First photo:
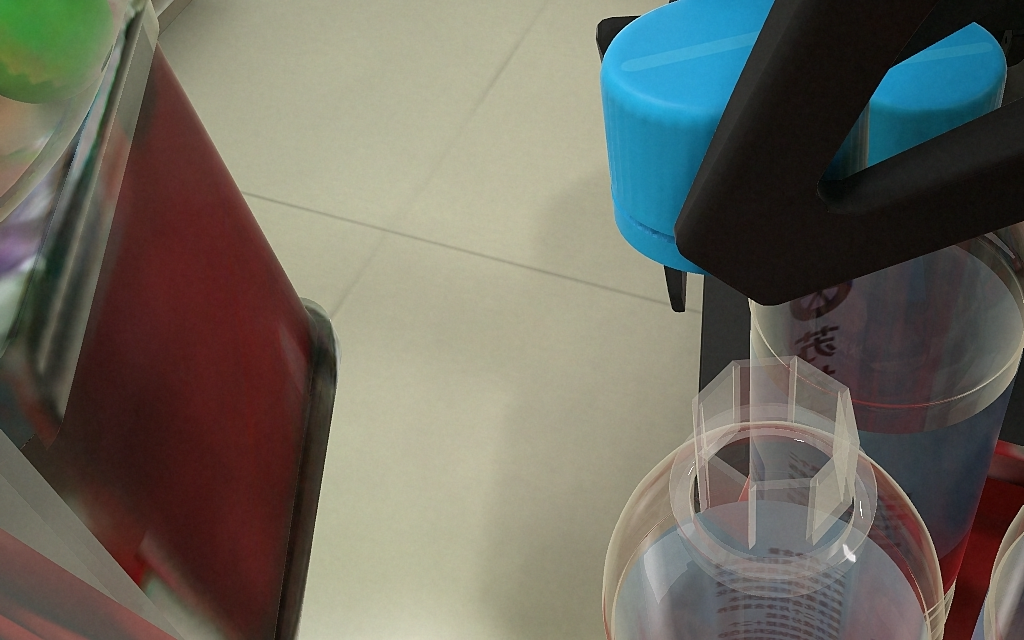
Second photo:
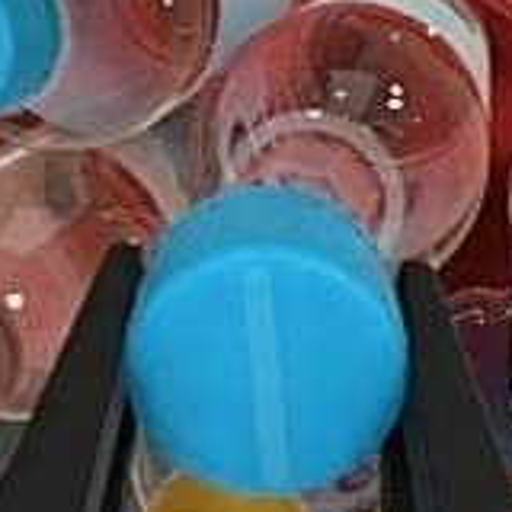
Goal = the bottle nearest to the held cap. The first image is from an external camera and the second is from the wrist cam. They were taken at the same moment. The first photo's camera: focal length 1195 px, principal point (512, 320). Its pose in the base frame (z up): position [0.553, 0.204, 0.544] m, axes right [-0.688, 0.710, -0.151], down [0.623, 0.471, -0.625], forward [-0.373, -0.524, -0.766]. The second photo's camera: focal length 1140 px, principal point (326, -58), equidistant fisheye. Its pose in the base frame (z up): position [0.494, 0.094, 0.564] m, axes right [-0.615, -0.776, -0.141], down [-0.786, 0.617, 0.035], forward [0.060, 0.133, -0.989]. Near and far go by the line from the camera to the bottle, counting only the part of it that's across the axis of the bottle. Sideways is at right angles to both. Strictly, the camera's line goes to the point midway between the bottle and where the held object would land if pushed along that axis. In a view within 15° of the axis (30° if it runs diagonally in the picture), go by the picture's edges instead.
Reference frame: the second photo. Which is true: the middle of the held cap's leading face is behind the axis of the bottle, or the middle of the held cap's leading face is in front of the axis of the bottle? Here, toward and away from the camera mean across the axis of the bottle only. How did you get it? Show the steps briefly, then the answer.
The second photo: leading end at (266, 307), bottle at (291, 234)
The first photo: leading end at (737, 198), bottle at (773, 420)
Let g be the gap along the axis, d the offset away from the second photo's camera, and s the offset to the right in the second photo
s ≈ 1.9 mm
In the second photo it looks 8.8 mm out along the axis: 0.33 g + 0.94 d - 0.02 s = 8.8
In the first photo it looks 26.1 mm out along the axis: 0.56 g - 0.17 d + 0.81 s = 26.1
Solving: g = 42.2 mm, d = -5.4 mm
=> In front

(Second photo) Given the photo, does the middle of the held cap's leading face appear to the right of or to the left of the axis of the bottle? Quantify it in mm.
Right, 1.9 mm
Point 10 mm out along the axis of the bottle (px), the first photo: (774, 379)
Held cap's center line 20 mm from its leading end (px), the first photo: (731, 47)
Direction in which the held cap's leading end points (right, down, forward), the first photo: [0.15, 0.76, 0.63]
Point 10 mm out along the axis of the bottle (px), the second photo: (280, 254)
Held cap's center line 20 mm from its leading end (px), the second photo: (266, 378)
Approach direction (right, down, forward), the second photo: [0.14, -0.04, 0.99]
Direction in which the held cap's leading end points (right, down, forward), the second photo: [-0.05, -0.05, 1.00]
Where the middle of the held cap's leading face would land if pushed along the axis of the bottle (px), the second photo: (320, 212)
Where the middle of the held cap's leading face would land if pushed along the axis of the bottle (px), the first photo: (739, 401)

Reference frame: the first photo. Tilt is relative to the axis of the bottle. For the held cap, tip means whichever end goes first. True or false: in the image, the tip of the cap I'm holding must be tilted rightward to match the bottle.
False

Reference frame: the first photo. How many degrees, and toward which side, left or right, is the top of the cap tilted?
2 degrees, left
